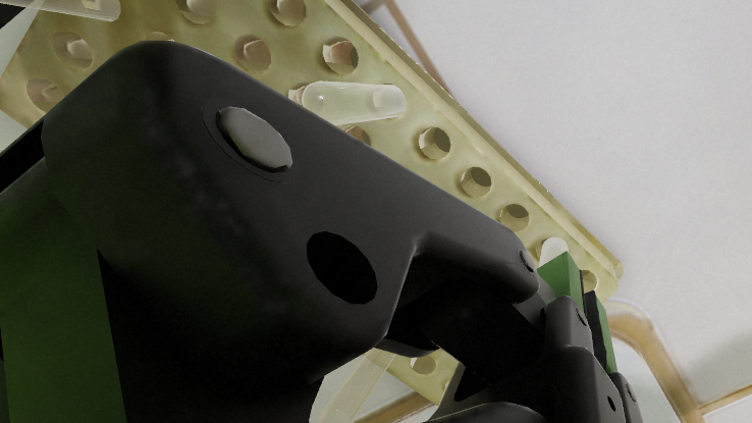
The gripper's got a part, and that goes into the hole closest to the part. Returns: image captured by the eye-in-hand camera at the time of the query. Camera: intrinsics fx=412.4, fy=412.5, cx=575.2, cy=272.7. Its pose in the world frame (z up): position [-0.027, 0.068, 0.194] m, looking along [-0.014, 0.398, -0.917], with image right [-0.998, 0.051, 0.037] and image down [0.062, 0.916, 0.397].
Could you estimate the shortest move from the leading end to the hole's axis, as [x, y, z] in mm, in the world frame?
[2.1, 1.4, 0.0]

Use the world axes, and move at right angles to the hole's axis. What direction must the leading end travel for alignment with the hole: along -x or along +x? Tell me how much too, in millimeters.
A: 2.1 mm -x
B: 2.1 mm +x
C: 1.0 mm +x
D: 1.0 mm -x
B

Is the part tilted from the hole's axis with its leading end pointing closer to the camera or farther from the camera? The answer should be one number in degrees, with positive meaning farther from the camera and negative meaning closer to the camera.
0

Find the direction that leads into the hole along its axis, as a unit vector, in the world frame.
[0.00, 0.00, -1.00]

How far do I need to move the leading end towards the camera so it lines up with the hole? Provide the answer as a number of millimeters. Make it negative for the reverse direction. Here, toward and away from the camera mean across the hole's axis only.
-1.6

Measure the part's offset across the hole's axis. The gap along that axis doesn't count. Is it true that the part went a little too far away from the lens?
No

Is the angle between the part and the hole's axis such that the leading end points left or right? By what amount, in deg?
Right, 1°

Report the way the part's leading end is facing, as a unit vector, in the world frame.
[-0.02, 0.01, -1.00]
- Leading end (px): [555, 249]
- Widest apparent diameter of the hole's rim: 28 px
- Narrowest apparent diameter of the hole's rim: 26 px
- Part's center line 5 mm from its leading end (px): [554, 253]
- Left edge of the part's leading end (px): [541, 248]
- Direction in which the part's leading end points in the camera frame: [-0.02, -0.39, 0.92]
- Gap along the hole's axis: 1.4 mm
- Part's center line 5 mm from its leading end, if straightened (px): [555, 253]
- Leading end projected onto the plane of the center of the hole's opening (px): [555, 248]
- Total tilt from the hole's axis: 1°
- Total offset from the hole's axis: 2.5 mm
